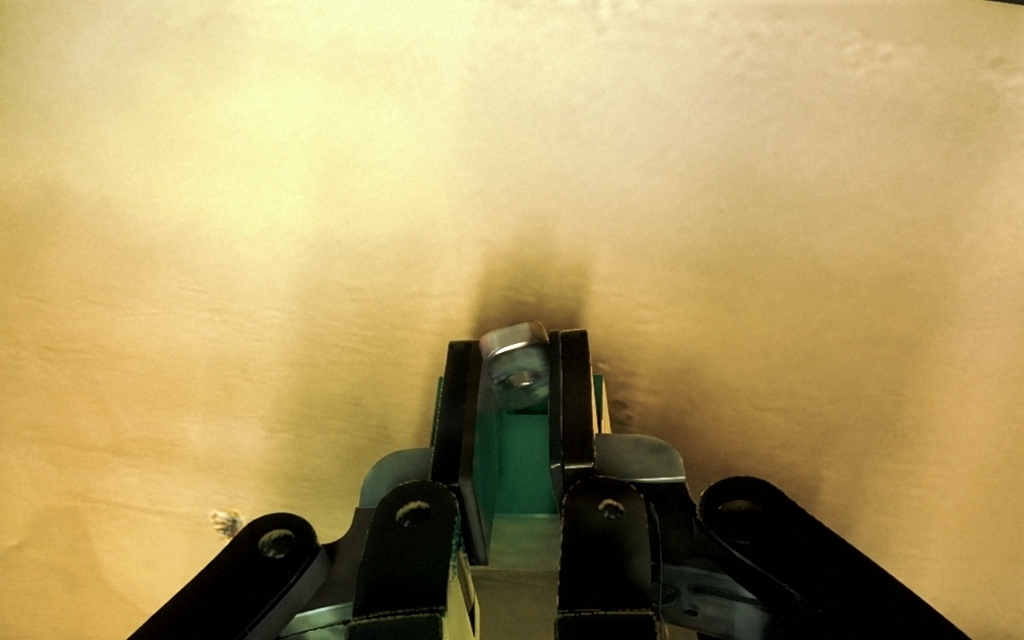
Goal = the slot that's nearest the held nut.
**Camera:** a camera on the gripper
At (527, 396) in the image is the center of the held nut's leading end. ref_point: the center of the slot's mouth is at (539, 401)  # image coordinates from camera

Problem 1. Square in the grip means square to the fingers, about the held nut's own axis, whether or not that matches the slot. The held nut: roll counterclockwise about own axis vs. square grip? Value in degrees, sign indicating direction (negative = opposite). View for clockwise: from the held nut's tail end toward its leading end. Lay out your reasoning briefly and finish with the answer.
Across its leading end, its midline runs from (501, 403) to (552, 389)
Square in the fingers, that would run from (501, 398) to (553, 394)
So it's rolled about 12° counterclockwise
=> 12

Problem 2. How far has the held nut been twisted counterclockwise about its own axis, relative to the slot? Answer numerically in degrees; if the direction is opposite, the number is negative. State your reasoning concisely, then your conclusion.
Across its leading end, its midline runs from (501, 403) to (552, 389)
Matched to the slot, that would run from (501, 396) to (553, 396)
So it's rolled about 18° counterclockwise
=> 18

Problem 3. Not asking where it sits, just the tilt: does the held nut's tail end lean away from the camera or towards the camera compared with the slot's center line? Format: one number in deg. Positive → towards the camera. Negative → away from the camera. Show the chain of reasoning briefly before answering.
If it were straight, the held nut would be seen about 31° from end-on
It's seen about 25° from end-on
Its tail end leans 31 - 25 = 6° towards the camera, so its leading end points away from the camera
=> 6

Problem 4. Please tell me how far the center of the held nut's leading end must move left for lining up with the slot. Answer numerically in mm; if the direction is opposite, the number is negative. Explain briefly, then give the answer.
Leading end at (527, 396), slot at (539, 401)
Gap along the axis ≈ 3.5 mm
Pushed straight in, it lands at (529, 405)
Its miss has a component of 11.1 px left
Scale that way ≈ 5.02 px/mm
Offset = 11.1 / 5.02 = 2.2 mm
=> -2.2

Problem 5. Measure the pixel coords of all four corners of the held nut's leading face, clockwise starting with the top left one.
(498, 392), (549, 378), (555, 400), (504, 414)

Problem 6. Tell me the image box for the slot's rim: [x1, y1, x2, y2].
[505, 387, 574, 415]

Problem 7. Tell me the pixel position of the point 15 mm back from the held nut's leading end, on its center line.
(518, 362)

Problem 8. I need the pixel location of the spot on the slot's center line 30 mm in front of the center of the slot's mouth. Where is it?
(519, 316)

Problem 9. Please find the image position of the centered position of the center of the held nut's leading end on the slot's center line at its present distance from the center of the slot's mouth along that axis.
(537, 392)
